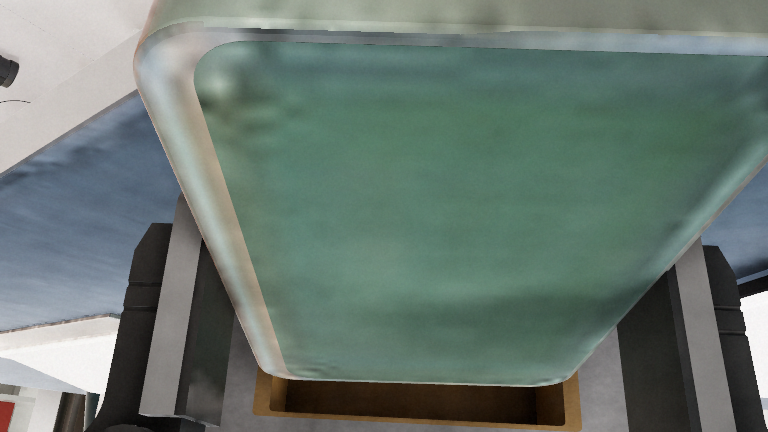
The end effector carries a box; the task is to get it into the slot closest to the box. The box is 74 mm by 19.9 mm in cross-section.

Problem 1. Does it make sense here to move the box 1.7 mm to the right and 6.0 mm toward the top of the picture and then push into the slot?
No. That move goes the wrong way. Swing the box's back end 9 deg toward the bottom of the picture, pivoting on its leading end. Shift the box 1.7 mm to the right and 6.0 mm toward the bottom of the picture. Then guide it straight in.
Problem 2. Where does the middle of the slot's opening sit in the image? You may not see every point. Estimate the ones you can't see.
[418, 374]
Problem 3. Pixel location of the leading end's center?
[413, 346]
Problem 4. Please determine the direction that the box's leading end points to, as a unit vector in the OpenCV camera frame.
[-0.03, 0.54, 0.84]
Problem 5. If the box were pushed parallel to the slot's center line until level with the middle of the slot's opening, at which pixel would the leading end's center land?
[411, 351]
